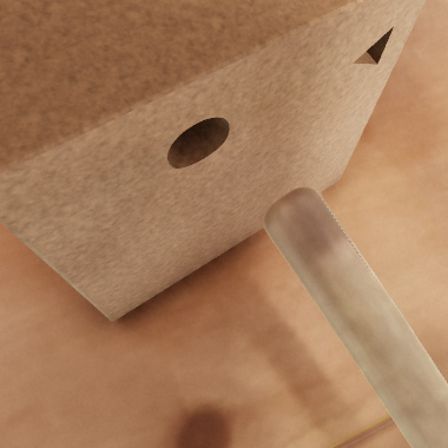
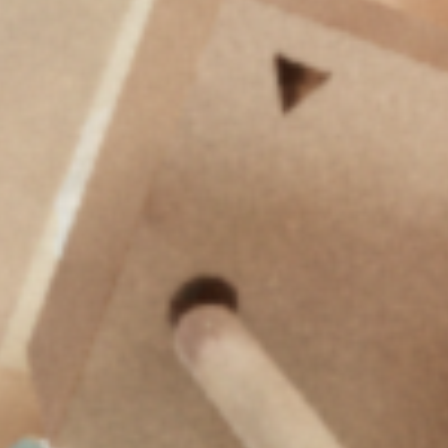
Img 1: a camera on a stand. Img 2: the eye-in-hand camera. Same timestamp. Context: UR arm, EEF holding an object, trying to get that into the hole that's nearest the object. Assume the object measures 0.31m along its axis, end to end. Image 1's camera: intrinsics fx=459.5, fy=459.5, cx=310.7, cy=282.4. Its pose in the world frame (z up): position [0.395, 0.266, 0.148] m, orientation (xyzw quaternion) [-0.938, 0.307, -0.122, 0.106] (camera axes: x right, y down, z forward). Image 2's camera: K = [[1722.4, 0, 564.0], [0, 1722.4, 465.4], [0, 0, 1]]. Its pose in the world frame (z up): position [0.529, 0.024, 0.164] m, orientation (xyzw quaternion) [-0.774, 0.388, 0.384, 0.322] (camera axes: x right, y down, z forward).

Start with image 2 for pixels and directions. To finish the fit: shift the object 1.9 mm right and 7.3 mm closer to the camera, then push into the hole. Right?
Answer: Not yet. That move goes the wrong way. Tilt the object's back end 8° left and 7° closer to the camera, pivoting on its leading end. Move the object 1.9 mm right and 7.3 mm farther from the camera. Then guide it straight in.
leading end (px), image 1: (282, 197)
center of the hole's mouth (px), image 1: (199, 144)
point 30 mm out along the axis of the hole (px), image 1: (293, 268)
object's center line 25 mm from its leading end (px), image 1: (362, 315)
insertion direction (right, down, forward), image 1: [-0.60, -0.79, 0.12]
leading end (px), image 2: (200, 327)
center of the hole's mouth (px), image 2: (204, 310)
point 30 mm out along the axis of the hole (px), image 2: (237, 385)
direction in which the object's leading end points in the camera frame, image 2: [-0.50, -0.52, 0.69]
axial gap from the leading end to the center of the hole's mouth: 19.7 mm
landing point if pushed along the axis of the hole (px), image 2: (180, 280)
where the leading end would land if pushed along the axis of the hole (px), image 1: (217, 113)
